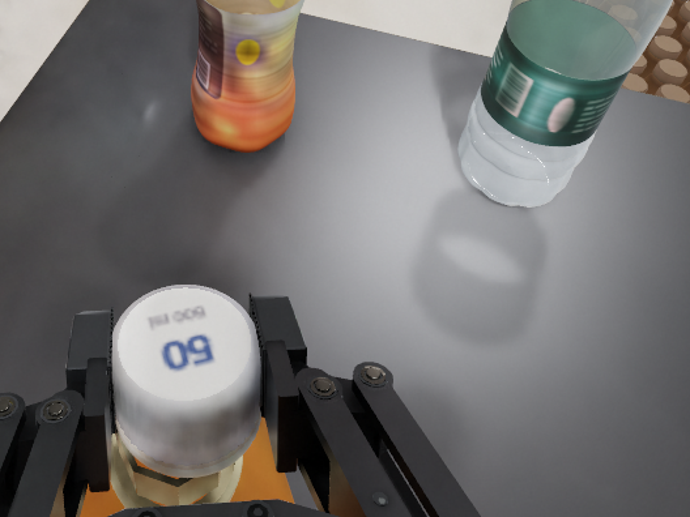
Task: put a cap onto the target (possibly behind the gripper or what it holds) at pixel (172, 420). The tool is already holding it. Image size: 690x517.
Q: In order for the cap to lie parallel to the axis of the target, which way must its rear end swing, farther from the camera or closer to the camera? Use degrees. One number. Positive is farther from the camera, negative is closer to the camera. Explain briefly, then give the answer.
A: If it were straight, the cap would be seen about 20° from end-on
It's seen about 35° from end-on
Its rear end leans 35 - 20 = 15° farther from the camera, so its lower end points closer to the camera
Answer: -15
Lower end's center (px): x=187, y=404
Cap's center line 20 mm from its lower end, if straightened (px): x=186, y=366
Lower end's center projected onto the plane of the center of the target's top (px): x=188, y=418
